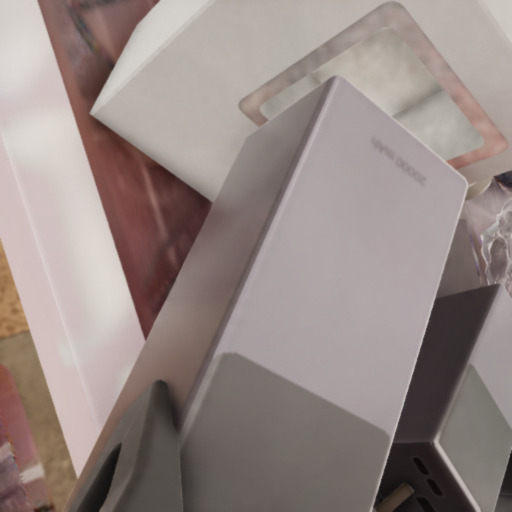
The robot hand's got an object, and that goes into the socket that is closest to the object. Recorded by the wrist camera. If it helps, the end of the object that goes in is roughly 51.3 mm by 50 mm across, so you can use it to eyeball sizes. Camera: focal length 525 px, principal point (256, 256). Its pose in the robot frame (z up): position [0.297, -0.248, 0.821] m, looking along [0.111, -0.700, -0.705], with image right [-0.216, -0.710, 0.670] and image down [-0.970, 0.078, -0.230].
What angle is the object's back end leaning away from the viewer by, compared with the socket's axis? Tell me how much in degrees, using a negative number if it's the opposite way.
+8
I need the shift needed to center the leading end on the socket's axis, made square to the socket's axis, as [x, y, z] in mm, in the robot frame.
[-5.4, -7.8, -3.7]
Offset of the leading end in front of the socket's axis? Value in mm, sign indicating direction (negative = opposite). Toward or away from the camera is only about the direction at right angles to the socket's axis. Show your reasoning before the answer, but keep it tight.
Leading end at (351, 155), socket at (368, 125)
Gap along the axis ≈ 22.4 mm
Pushed straight in, it lands at (360, 103)
Its miss has a component of 21.6 px toward the viewer
Scale that way ≈ 2.29 px/mm
Offset = 21.6 / 2.29 = 9.4 mm
Final answer: +9.4
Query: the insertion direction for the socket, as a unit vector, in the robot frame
[0.82, -0.57, 0.00]
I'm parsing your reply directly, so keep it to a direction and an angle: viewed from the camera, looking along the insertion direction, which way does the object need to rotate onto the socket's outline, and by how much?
clockwise 10°
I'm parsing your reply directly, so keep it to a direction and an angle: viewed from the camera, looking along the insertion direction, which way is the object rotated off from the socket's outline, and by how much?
counterclockwise 10°
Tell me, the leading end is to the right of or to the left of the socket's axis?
Left
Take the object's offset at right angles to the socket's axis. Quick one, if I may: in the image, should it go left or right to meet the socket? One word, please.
right
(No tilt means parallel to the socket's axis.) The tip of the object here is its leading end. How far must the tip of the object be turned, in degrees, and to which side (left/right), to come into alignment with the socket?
10 degrees, left
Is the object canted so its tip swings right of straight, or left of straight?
Right
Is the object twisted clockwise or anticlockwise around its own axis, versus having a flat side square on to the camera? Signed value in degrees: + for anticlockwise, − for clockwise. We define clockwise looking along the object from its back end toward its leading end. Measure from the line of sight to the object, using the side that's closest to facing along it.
-28
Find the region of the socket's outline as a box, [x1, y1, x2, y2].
[255, 22, 488, 196]
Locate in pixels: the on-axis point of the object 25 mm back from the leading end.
(323, 225)
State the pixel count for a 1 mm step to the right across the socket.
3.0
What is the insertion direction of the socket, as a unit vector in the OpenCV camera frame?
[0.23, -0.84, 0.49]
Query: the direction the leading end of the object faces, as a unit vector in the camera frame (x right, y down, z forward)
[0.38, -0.86, 0.34]
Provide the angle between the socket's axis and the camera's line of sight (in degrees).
45
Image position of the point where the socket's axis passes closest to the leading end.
(360, 177)
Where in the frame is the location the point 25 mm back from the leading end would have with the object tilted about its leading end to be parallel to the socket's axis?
(338, 222)
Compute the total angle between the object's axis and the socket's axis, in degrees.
12
